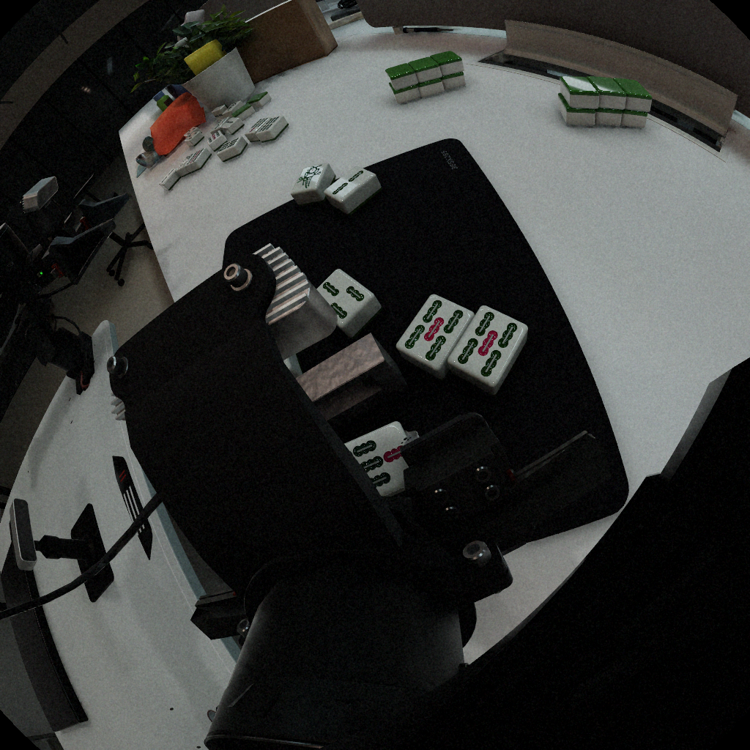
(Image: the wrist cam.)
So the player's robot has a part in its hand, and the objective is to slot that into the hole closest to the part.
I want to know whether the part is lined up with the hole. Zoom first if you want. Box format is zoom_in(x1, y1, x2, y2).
zoom_in(240, 310, 440, 510)
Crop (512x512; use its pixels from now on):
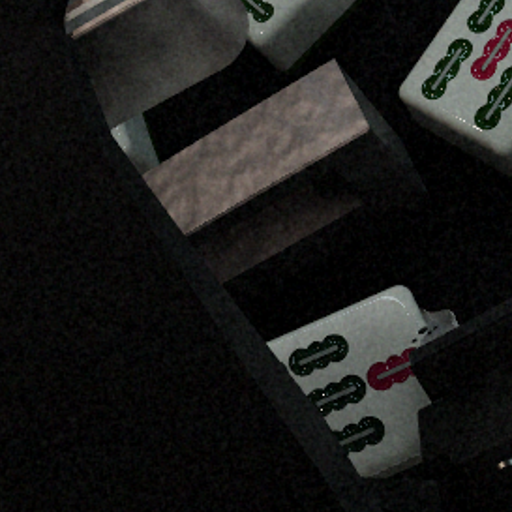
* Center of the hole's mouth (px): (267, 234)
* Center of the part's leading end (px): (313, 335)
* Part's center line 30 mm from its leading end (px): (368, 464)
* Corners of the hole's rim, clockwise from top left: (161, 268), (334, 168), (369, 200), (210, 290)
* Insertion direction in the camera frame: [-0.38, -0.81, 0.45]
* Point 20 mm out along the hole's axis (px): (299, 309)
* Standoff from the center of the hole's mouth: 28.5 mm
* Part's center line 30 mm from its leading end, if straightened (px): (369, 464)
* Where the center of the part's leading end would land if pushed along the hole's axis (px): (266, 223)
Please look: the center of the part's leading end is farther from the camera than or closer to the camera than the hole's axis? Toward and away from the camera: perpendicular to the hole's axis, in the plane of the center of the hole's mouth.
Closer
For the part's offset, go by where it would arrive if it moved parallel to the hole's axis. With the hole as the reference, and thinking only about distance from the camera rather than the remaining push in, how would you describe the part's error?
Closer to the camera than the target
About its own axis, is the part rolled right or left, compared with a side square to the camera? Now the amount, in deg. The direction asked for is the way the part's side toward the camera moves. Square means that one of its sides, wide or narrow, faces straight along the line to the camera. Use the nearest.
Left, 4 degrees
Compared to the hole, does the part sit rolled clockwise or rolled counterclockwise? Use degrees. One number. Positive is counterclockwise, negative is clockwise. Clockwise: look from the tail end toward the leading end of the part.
-13
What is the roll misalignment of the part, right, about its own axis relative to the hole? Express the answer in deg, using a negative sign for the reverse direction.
13
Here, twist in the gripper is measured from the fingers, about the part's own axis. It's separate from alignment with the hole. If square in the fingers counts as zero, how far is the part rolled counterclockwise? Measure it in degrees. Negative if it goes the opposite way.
-12
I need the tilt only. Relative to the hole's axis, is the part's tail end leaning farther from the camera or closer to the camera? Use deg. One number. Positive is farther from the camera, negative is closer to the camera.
1
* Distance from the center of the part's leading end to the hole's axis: 5.5 mm
